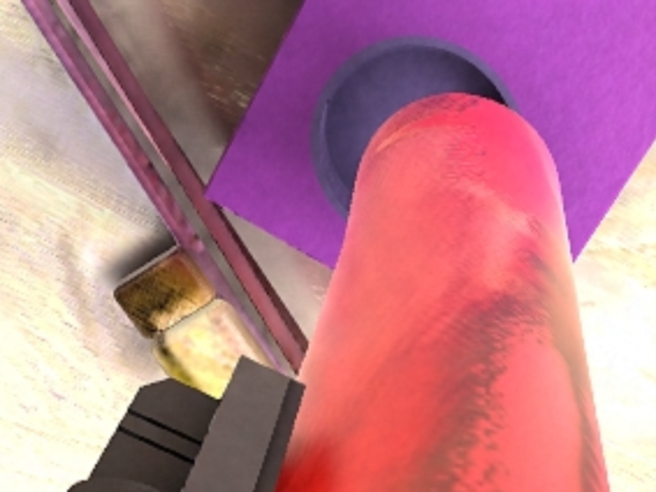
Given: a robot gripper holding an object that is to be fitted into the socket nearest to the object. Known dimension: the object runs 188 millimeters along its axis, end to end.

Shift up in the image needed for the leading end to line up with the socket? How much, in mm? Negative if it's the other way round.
2.7
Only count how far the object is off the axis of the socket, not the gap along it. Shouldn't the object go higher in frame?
Yes
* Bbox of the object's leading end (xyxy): [356, 92, 559, 292]
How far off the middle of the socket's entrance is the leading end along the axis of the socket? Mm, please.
Hard to tell when looking along the axis: about 15 to 47 mm. A look from the side would settle it.
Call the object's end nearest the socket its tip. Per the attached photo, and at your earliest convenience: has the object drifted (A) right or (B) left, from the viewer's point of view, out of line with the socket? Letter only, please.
A
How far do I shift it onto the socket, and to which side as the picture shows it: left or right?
8.6 mm to the left
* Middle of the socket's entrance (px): (417, 146)
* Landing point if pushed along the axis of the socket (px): (461, 160)
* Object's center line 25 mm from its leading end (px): (452, 233)
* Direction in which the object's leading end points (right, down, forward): [0.09, -0.46, 0.88]
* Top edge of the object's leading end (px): (460, 89)
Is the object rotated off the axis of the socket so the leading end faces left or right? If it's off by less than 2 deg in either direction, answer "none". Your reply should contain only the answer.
none
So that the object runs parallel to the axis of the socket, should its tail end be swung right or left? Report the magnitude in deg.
0 deg
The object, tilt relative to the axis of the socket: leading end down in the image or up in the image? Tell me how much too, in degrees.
1 deg down
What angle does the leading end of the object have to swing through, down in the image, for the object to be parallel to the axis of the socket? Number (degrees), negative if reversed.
-1
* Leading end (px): (457, 194)
